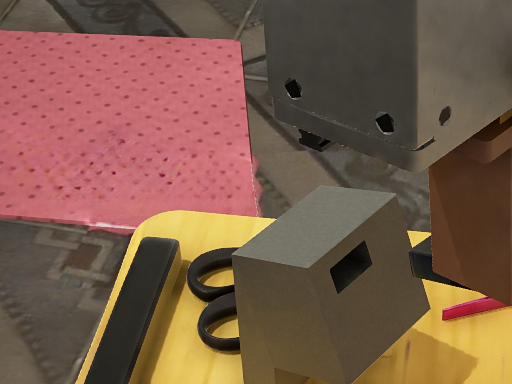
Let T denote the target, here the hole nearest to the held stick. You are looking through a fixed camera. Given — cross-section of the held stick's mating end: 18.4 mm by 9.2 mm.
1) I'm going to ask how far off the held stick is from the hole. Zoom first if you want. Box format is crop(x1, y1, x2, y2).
crop(260, 150, 480, 370)
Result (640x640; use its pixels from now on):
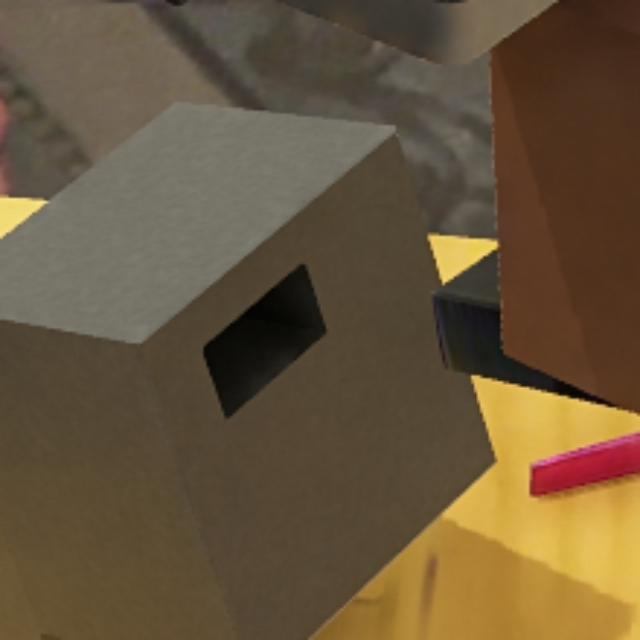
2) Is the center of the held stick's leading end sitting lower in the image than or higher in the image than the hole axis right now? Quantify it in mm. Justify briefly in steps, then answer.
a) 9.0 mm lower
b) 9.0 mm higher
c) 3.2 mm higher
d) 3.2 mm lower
Leading end at [485, 293], hole at [265, 340]
Gap along the axis ≈ 30.1 mm
Pushed straight in, it lands at [277, 261]
Its miss has a component of 79.1 px up in the image
Scale that way ≈ 8.77 px/mm
Offset = 79.1 / 8.77 = 9.0 mm
So: b
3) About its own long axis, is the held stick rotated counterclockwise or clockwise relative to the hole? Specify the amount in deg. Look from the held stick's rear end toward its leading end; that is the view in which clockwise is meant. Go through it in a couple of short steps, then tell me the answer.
Across its leading end, its midline runs from [479, 255] to [491, 331]
Matched to the hole, that would run from [476, 257] to [494, 329]
So it's rolled about 7° clockwise
So: Clockwise, 7 degrees
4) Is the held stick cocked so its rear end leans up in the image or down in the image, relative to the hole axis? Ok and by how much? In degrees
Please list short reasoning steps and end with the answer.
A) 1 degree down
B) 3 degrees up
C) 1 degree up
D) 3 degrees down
Leading end at [485, 293]
10 mm back along its center line: [560, 310]
If it were straight, that would be at [559, 305]
The difference has a component of 4.9 px down in the image
At about 9.46 px/mm, that's 4.9 / 9.46 = 0.5 mm
Its rear end leans asin(0.5 / 10) = 3° that way, so its leading end points up in the image
So: D
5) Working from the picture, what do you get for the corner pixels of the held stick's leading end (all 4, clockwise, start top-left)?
[427, 290], [529, 221], [540, 296], [440, 367]
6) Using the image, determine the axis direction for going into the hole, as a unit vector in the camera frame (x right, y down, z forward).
[-0.68, -0.09, 0.73]
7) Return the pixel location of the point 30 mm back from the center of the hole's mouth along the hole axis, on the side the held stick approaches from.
[471, 376]
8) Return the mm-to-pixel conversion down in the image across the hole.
8.8
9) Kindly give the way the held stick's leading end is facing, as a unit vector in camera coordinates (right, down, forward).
[-0.69, -0.14, 0.71]
